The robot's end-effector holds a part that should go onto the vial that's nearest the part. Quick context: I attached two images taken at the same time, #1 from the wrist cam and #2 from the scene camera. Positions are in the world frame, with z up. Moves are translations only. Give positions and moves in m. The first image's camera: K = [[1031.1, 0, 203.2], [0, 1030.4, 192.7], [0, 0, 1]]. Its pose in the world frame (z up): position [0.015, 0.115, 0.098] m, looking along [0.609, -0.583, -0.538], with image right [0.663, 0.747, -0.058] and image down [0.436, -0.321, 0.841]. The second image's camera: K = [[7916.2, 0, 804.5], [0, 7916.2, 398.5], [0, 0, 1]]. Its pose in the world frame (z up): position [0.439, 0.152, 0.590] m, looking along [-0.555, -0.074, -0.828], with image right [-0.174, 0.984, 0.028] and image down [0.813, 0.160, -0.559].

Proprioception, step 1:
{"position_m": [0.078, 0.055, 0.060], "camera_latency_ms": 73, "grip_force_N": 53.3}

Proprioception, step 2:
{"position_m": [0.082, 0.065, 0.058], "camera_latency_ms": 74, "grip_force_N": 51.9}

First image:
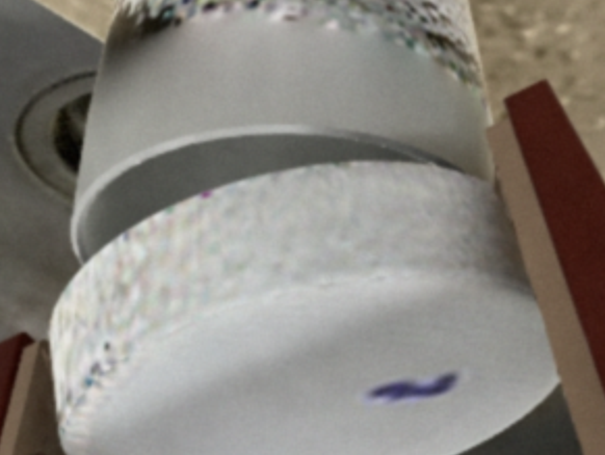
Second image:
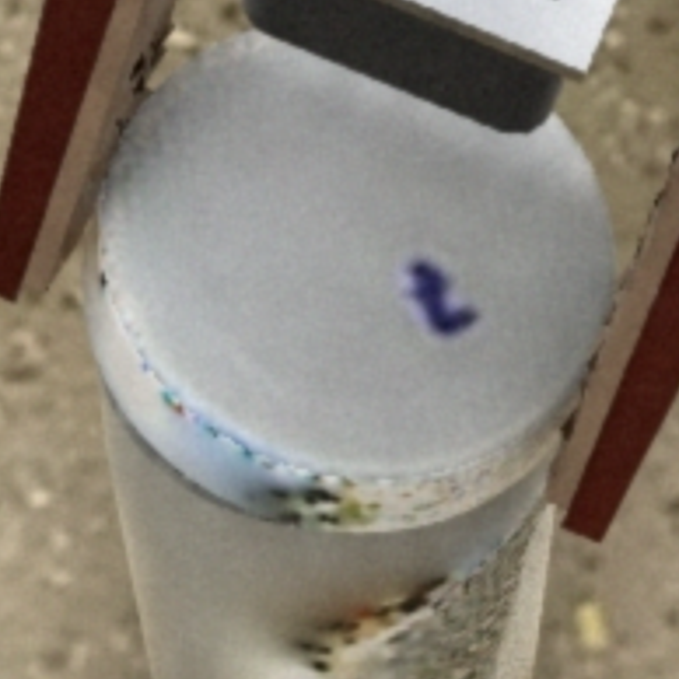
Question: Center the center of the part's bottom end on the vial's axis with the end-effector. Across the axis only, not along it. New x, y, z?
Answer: [0.082, 0.064, 0.058]
